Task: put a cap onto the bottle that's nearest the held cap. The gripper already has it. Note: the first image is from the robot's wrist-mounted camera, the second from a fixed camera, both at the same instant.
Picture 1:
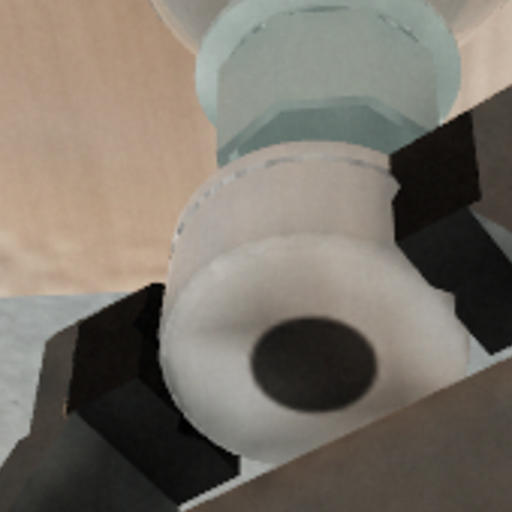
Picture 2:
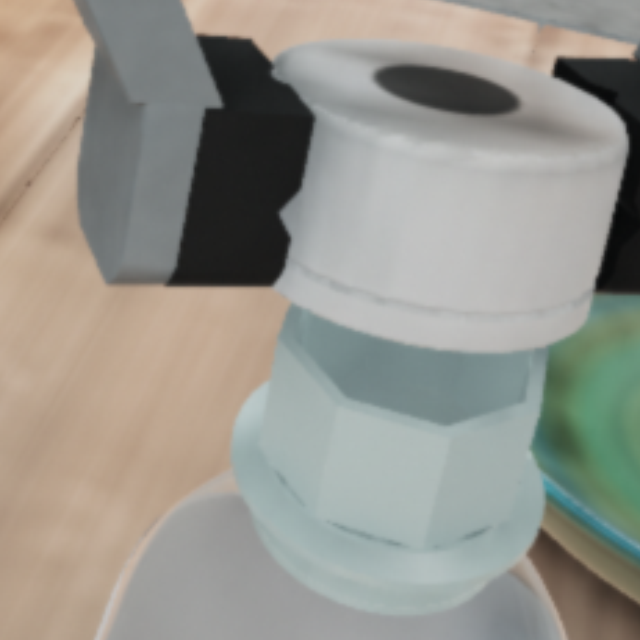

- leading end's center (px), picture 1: [317, 260]
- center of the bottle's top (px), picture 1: [331, 178]
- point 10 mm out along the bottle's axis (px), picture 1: [333, 246]
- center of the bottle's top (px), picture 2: [414, 341]
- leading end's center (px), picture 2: [408, 269]
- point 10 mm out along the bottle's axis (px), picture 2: [434, 255]
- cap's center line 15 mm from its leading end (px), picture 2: [440, 114]
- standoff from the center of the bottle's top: 10 mm
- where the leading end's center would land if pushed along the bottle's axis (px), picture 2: [390, 351]
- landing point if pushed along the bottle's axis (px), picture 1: [316, 195]
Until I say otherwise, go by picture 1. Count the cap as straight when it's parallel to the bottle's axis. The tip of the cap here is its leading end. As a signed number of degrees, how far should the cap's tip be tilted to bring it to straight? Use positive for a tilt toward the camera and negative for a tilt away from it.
+12°
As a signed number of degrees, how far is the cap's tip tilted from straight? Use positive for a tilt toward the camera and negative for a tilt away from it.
-12°
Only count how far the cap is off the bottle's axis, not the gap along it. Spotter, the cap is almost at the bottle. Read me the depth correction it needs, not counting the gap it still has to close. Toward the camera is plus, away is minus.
+3 mm
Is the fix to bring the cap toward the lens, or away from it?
Toward the lens, 3 mm.
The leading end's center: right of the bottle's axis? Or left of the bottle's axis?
left
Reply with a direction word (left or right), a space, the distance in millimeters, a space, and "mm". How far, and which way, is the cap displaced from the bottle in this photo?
left 2 mm
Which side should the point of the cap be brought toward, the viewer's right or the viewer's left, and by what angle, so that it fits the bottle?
The viewer's left, 2°
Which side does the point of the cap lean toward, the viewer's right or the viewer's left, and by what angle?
The viewer's right, 2°
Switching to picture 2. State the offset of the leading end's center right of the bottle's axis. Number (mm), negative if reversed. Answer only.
-2
